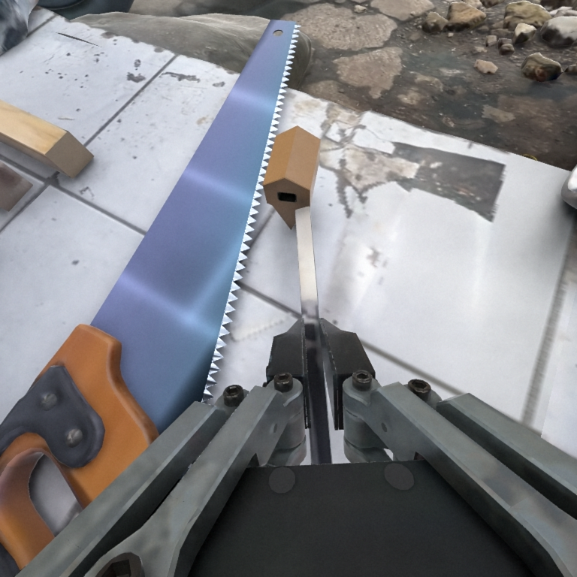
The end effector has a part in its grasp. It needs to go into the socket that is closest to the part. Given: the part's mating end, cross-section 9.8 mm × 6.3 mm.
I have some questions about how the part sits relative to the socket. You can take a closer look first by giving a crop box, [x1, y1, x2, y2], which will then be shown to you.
[250, 170, 350, 270]
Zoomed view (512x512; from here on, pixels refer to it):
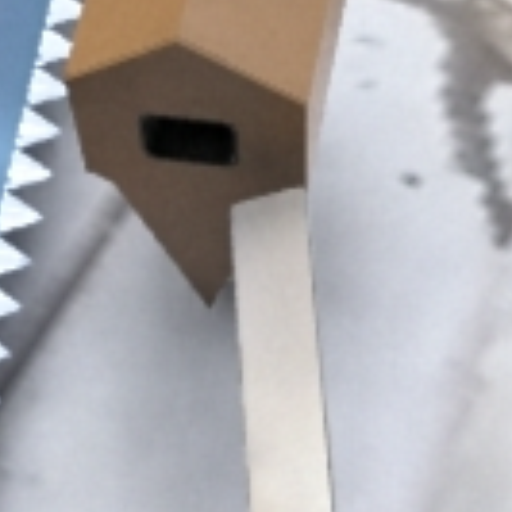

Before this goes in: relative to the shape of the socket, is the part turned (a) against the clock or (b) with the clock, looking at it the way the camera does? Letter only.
a

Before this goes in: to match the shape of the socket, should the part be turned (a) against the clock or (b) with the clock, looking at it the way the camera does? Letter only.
b

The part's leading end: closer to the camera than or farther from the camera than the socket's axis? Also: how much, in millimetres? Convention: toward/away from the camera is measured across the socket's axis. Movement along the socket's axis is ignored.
Farther, 2.7 mm

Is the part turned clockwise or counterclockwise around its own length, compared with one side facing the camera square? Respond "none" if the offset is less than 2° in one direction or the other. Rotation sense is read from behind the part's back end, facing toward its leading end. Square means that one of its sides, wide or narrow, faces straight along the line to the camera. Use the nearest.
Counterclockwise

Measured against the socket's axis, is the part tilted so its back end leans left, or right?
Right

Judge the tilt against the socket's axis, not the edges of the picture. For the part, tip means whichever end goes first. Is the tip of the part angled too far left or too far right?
Too far left

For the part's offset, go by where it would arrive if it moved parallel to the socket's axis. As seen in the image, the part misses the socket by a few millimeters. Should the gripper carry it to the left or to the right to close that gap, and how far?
To the left, 11.7 mm

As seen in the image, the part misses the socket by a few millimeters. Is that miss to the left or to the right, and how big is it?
To the right, 11.7 mm

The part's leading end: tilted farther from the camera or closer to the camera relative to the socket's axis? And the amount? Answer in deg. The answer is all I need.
Farther, 6.4°

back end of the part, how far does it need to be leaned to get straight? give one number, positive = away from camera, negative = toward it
+6.4°

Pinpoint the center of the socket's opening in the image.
[188, 141]

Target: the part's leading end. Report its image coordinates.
[270, 208]

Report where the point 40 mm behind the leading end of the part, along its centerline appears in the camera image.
[292, 490]

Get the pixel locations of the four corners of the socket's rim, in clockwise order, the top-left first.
[140, 114], [232, 124], [236, 166], [147, 156]

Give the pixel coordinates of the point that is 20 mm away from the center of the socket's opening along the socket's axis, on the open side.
[156, 278]

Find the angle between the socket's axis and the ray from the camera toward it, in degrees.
53.1°

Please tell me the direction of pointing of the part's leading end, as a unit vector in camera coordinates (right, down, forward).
[-0.04, -0.92, 0.39]

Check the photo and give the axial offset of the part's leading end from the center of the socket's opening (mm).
5.0 mm

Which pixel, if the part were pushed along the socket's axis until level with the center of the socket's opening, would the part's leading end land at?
[277, 175]
